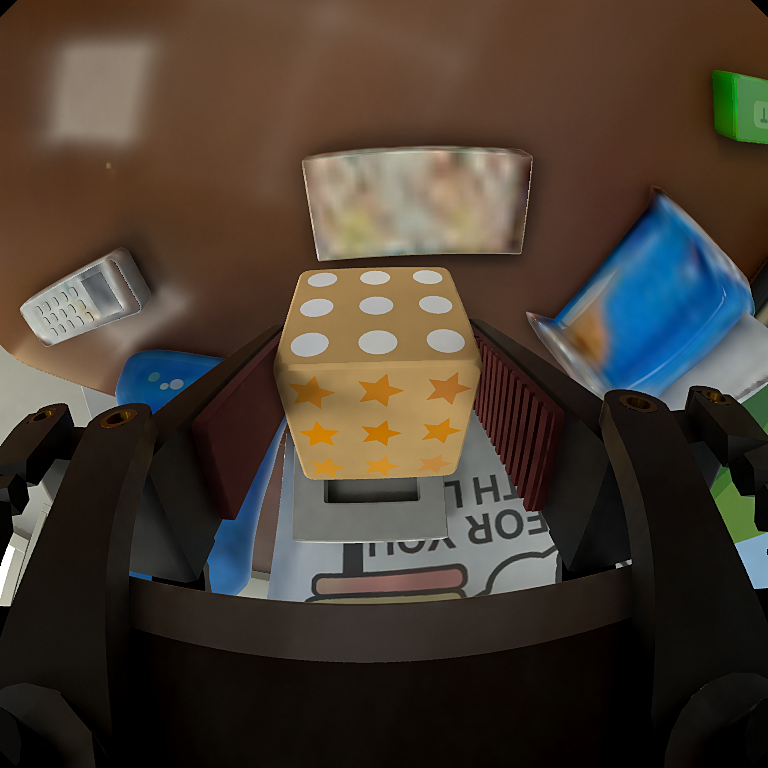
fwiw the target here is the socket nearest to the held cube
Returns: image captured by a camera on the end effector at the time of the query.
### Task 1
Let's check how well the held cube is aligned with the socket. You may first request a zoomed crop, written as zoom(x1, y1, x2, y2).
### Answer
zoom(240, 300, 570, 630)
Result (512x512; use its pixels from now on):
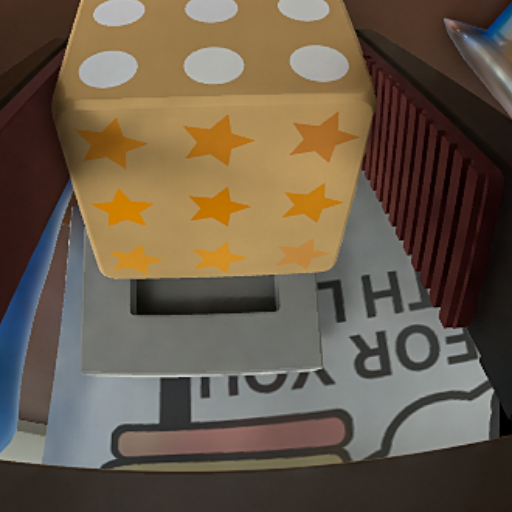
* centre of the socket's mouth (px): (203, 242)
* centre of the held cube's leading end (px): (214, 189)
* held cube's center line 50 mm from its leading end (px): (211, 33)
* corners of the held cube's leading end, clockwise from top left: (120, 120), (304, 114), (334, 273), (101, 281)
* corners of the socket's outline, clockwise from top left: (132, 176), (271, 172), (280, 311), (129, 315)
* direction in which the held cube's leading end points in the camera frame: [0.00, 0.71, 0.70]
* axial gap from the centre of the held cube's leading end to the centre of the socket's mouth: 72.4 mm
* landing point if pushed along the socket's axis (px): (217, 254)
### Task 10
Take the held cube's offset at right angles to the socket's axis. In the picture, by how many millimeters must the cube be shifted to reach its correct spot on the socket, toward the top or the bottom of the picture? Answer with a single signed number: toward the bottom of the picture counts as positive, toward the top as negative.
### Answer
-4.9 mm
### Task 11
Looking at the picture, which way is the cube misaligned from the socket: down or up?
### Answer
Down
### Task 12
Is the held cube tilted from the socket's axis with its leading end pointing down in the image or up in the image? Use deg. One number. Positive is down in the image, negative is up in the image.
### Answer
19
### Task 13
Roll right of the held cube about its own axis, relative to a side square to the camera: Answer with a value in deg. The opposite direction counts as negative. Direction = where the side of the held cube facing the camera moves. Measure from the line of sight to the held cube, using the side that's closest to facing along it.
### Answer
1
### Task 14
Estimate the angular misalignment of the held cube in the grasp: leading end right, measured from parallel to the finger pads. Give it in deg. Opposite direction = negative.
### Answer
-1
